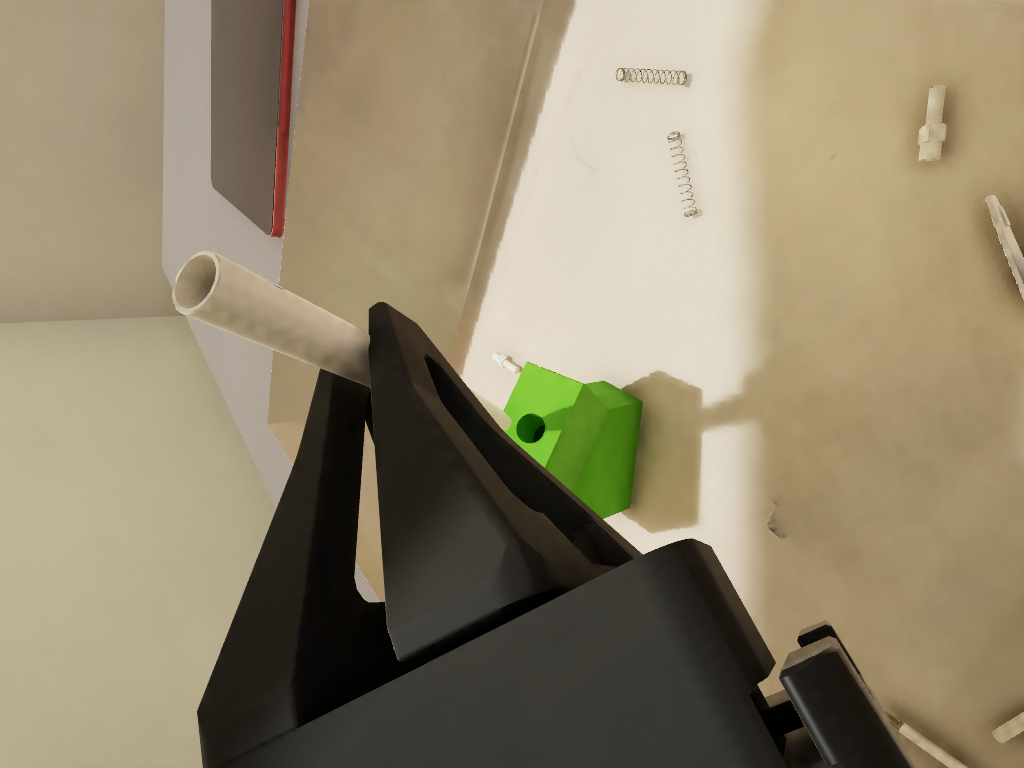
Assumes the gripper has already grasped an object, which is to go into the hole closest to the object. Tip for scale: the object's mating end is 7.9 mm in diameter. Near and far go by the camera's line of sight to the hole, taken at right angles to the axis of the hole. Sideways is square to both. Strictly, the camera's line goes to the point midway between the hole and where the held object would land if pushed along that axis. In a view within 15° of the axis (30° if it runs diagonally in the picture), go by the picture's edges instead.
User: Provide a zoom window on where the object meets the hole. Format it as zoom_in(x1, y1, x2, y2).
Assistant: zoom_in(490, 370, 590, 470)
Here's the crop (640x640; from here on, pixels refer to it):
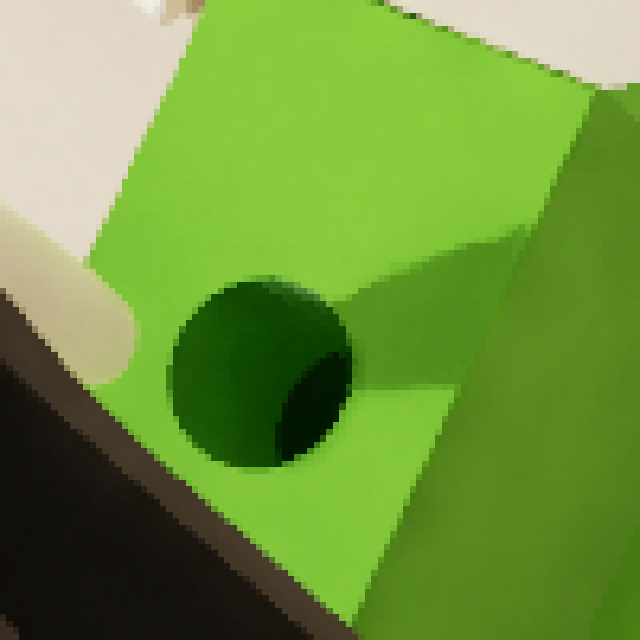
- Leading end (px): (97, 341)
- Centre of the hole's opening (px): (259, 373)
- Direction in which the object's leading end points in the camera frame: [0.42, 0.26, 0.87]
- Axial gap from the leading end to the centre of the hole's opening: 9.8 mm
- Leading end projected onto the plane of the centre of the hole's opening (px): (172, 382)
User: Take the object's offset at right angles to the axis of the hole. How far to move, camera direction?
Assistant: 3.9 mm toward the camera.
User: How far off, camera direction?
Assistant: 3.9 mm too far from the camera.
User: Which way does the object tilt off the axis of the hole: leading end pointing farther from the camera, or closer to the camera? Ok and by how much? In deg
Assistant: 2.8° closer
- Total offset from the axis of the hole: 4.6 mm
